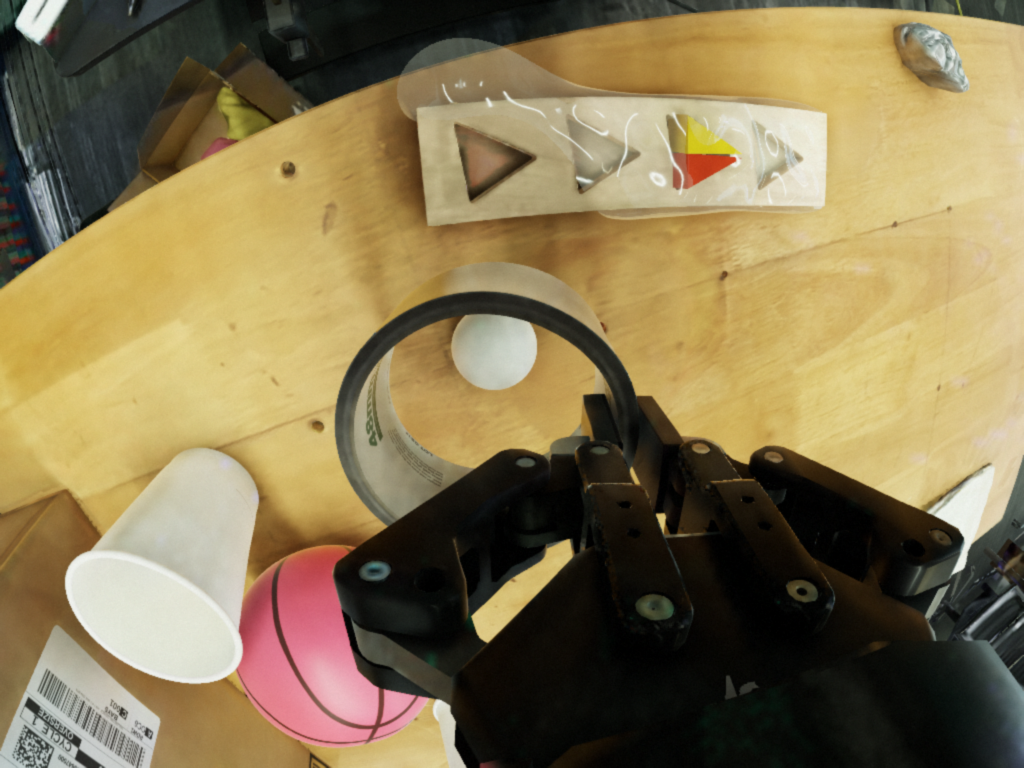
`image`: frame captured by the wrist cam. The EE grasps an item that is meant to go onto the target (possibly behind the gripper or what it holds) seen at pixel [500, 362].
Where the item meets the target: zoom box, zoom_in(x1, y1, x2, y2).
zoom_in(340, 180, 730, 570)
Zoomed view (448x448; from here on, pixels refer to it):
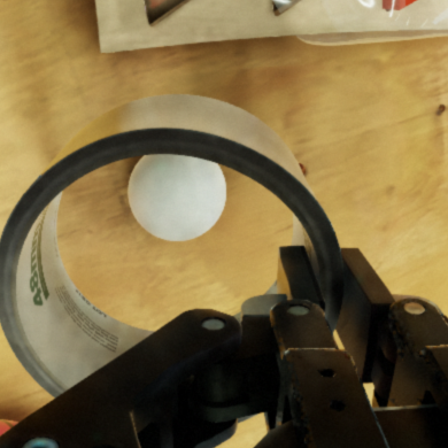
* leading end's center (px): [171, 229]
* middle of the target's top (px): [184, 210]
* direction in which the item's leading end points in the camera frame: [0.02, -0.38, 0.92]
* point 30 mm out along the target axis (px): [196, 244]
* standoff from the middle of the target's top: 29.4 mm
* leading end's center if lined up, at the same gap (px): [196, 243]
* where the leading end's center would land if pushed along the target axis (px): [161, 197]
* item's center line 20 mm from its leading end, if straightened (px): [180, 256]
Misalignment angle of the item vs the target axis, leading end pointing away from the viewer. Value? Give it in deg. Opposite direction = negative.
5.3
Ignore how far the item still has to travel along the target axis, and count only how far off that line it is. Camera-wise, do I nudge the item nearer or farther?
farther
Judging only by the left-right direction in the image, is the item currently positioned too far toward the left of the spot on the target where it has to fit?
Yes
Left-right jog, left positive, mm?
-6.2 mm
